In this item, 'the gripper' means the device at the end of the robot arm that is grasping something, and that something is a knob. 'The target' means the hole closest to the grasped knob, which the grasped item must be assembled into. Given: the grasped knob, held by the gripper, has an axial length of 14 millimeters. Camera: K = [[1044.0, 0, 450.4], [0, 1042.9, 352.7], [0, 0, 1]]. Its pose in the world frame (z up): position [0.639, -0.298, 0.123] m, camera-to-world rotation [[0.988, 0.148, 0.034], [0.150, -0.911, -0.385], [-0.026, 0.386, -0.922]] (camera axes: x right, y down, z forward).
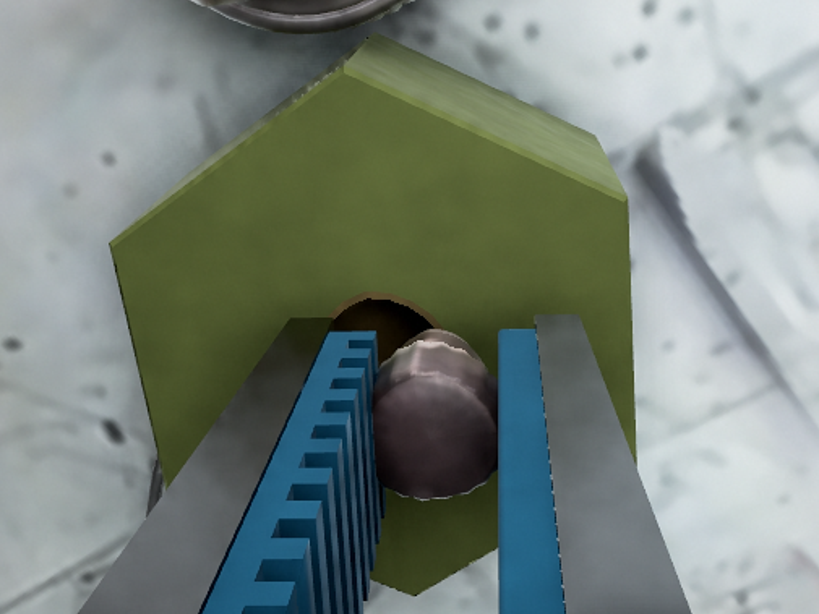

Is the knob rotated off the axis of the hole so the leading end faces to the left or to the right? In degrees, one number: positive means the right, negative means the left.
0
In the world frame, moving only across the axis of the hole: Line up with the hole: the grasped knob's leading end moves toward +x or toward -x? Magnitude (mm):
5.3 mm -x
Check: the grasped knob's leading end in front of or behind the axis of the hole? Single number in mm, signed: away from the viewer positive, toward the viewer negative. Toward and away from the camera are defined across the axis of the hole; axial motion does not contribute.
-3.6
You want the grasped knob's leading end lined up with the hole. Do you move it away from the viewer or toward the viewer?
away
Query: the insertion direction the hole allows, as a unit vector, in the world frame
[0.00, 0.00, -1.00]
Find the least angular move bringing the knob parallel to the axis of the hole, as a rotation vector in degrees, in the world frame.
[0, 0, 0]
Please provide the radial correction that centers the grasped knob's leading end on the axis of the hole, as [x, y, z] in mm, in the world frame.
[-5.3, -3.5, 0.0]
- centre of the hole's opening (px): (382, 361)
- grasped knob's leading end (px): (438, 366)
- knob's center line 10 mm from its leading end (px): (433, 415)
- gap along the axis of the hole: 7.2 mm
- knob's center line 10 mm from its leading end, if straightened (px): (434, 415)
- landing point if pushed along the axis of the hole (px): (441, 336)
